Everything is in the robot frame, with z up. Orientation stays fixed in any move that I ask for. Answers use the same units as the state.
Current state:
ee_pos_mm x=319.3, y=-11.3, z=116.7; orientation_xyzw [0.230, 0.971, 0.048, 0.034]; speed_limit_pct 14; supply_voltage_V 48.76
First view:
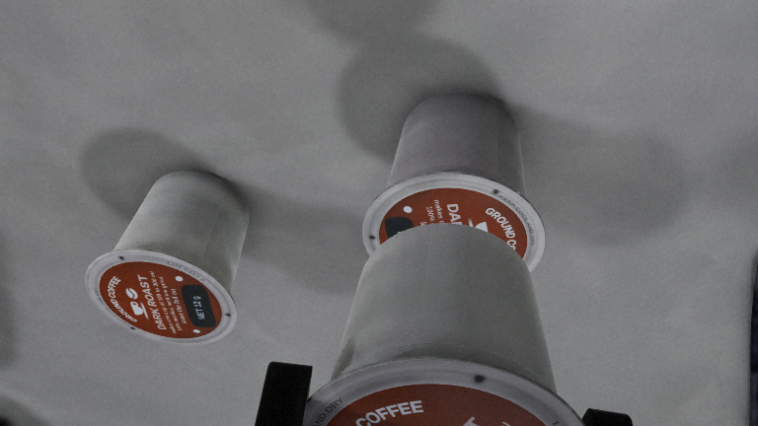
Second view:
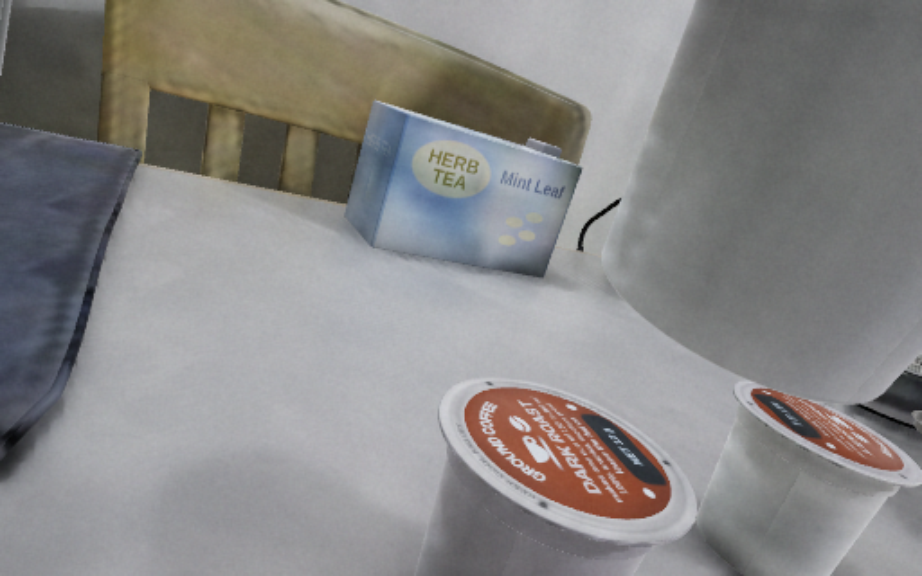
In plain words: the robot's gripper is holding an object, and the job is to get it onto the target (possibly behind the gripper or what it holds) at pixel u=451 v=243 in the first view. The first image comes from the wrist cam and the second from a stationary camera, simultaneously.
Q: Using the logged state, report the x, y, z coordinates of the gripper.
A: x=319.3, y=-11.3, z=116.7
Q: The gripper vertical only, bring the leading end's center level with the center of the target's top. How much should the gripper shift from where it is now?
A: x=0.0, y=0.0, z=-38.0
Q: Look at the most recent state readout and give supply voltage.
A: 48.76 V
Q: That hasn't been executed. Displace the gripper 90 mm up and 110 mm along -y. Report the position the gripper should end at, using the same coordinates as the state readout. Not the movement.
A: x=319.3, y=-121.3, z=206.7
